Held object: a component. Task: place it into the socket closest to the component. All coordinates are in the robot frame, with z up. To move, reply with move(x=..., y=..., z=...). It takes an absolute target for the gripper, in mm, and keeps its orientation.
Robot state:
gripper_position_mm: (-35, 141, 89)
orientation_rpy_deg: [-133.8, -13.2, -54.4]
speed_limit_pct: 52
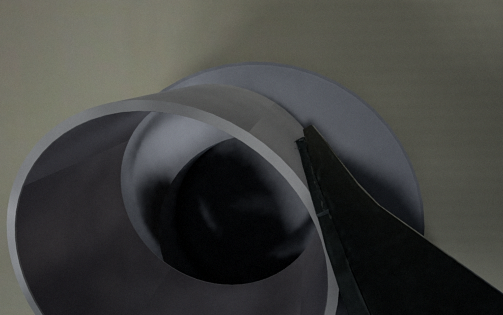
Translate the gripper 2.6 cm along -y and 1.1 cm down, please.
move(x=-35, y=115, z=78)
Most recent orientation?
[-133.8, -13.2, -54.4]
